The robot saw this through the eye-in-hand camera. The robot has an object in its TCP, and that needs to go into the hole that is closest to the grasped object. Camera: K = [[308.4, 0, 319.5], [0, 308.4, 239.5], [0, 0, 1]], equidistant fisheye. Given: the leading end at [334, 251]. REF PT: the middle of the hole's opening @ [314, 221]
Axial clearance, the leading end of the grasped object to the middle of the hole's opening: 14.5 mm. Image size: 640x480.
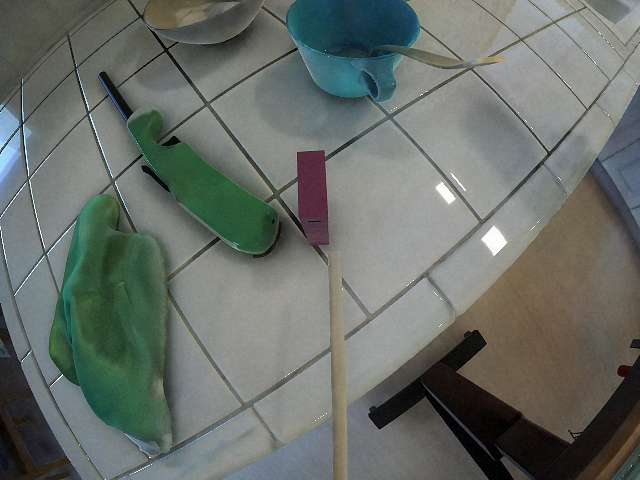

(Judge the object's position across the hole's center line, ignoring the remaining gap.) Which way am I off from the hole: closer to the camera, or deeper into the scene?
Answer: Deeper into the scene.
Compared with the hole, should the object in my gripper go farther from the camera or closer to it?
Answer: It should go closer to the camera.
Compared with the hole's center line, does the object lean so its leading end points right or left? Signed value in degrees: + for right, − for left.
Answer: +1.2
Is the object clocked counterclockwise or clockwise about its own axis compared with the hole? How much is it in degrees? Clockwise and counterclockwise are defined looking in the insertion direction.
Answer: Hard to tell from this view: probably between 6.0° clockwise and 31.0° counterclockwise. A closer look or another angle would help.
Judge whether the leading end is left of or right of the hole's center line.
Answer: right
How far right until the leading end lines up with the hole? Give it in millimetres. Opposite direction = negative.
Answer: -8.8
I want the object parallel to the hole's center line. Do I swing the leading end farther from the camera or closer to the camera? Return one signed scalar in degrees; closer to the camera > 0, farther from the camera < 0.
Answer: +15.6
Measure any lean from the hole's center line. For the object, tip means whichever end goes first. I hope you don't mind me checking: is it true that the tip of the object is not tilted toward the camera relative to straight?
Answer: Yes
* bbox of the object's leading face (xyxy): [327, 250, 340, 252]
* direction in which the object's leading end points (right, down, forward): [-0.02, -0.90, 0.44]
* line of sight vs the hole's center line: 75.7°
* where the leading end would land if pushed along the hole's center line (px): [332, 222]
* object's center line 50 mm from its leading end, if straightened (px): [339, 353]
